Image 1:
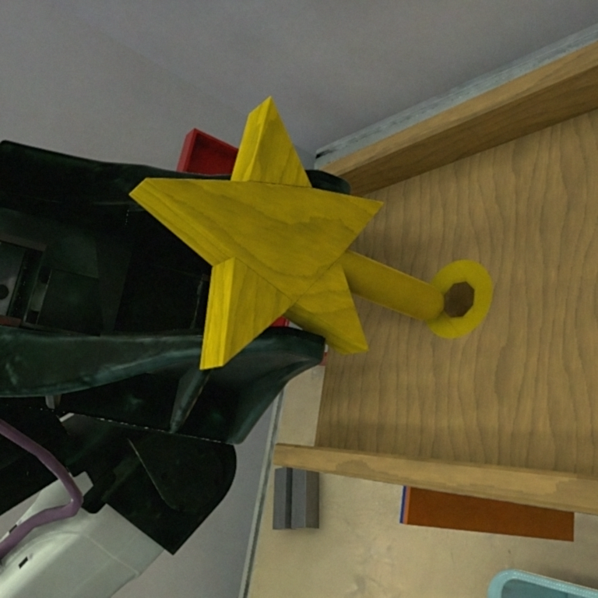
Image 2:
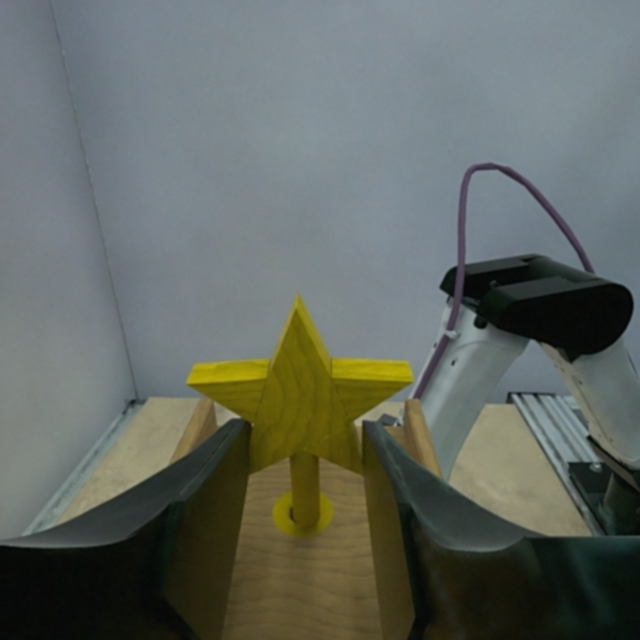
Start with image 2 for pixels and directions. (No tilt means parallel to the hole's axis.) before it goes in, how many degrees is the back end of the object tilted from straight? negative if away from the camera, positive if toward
+4°
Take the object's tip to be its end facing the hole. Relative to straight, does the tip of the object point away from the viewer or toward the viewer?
away
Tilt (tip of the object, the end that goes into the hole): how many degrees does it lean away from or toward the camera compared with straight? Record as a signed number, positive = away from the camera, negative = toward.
4°
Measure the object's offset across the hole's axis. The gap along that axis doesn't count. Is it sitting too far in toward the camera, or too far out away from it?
Too far in toward the camera
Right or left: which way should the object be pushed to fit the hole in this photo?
It should be pushed to the left.
